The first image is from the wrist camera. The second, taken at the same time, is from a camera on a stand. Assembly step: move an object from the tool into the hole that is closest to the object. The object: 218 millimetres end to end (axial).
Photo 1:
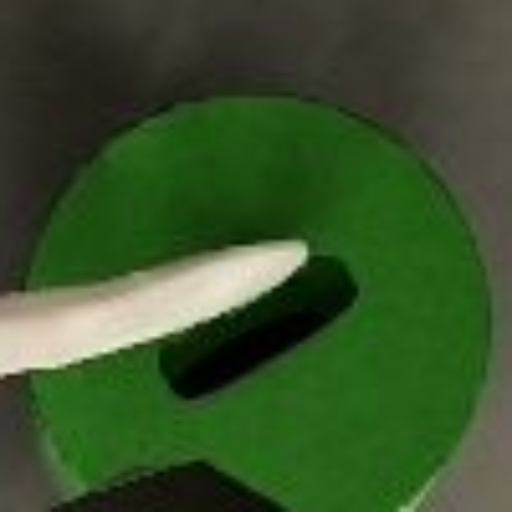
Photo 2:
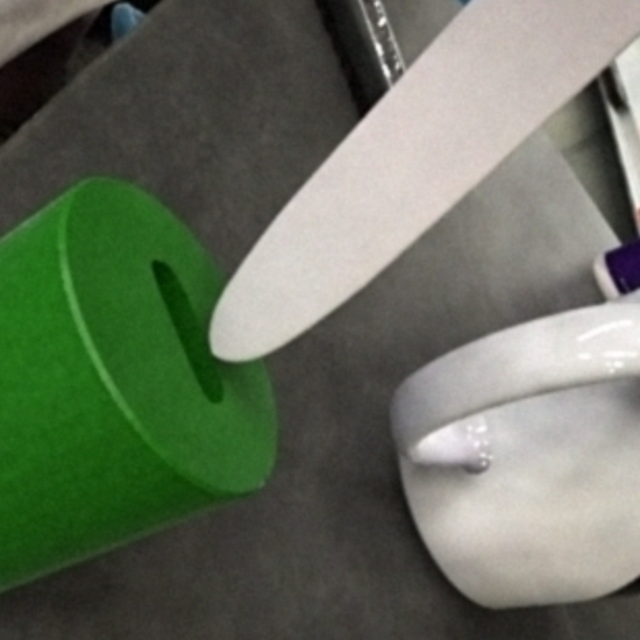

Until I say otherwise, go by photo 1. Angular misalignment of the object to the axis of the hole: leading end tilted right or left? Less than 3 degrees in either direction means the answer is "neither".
right

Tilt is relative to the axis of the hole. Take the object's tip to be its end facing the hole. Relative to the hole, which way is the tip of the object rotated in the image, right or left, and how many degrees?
Right, 13 degrees

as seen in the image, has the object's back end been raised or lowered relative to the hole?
it's been lowered.

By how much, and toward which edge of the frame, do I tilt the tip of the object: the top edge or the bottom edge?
11° toward the bottom edge

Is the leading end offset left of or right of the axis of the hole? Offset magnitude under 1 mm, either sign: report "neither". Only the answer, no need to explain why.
right

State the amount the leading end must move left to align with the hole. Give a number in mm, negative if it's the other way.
1.8

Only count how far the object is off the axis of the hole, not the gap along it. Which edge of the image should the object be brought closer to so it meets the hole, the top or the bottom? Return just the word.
bottom

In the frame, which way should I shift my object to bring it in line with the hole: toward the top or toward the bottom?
bottom
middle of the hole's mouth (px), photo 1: (254, 321)
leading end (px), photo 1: (273, 275)
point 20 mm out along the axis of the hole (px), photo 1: (260, 289)
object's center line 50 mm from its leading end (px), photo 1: (156, 299)
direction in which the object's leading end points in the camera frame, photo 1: [0.25, -0.05, 0.97]
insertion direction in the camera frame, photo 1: [0.03, 0.15, 0.99]
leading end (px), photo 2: (216, 353)
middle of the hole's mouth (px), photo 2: (190, 331)
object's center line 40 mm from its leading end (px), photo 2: (458, 108)
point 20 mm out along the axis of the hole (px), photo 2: (327, 257)
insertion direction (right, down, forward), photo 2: [-0.83, 0.40, 0.39]
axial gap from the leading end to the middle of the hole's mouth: 1.0 mm
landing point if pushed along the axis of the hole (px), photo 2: (210, 356)
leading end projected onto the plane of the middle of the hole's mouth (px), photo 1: (273, 277)
